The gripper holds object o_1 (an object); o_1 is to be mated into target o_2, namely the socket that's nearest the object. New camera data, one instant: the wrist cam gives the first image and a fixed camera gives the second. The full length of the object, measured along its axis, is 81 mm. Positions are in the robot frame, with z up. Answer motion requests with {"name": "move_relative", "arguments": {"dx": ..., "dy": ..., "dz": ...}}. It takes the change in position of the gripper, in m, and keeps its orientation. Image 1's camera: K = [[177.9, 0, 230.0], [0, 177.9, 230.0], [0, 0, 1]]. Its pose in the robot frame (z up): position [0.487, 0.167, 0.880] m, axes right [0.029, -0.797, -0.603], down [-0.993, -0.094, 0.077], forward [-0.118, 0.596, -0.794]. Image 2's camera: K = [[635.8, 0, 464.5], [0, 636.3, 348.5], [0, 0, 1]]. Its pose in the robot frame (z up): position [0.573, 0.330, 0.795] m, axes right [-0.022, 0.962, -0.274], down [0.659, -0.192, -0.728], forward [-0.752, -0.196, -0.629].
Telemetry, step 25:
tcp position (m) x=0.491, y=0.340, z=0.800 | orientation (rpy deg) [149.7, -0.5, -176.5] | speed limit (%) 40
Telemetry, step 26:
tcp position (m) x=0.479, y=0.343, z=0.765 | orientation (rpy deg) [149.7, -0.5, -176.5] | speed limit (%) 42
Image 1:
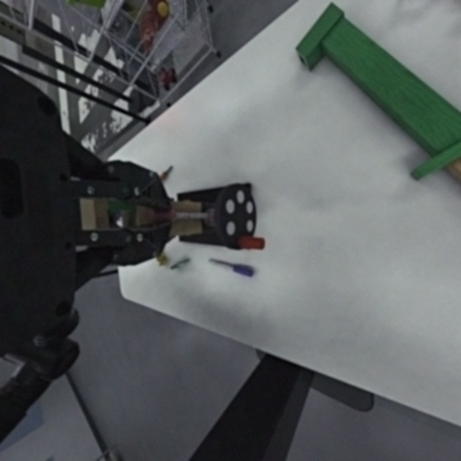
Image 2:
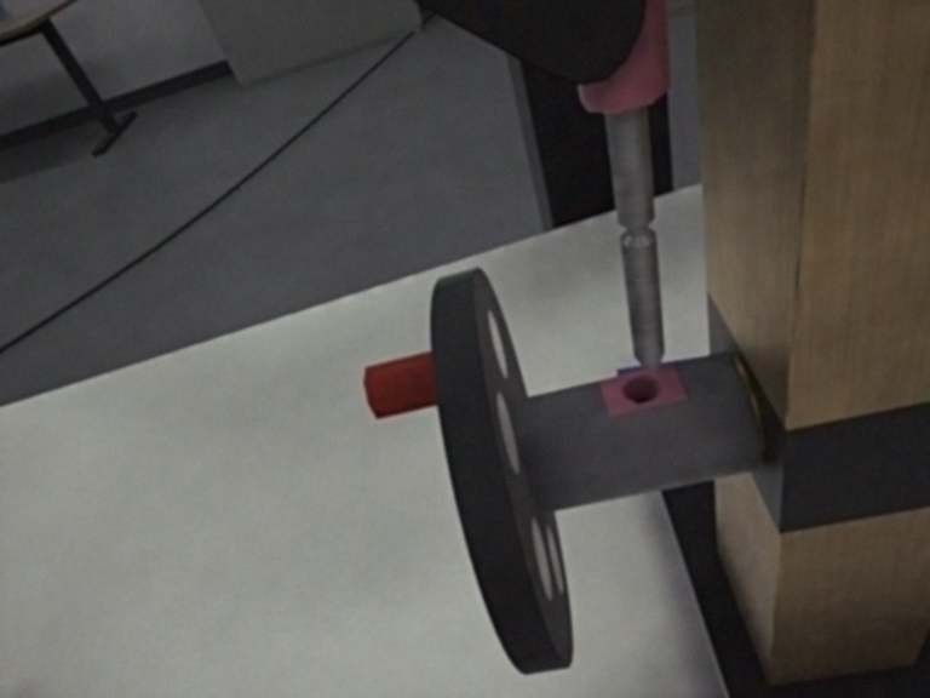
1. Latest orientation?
[149.7, -0.5, -176.5]
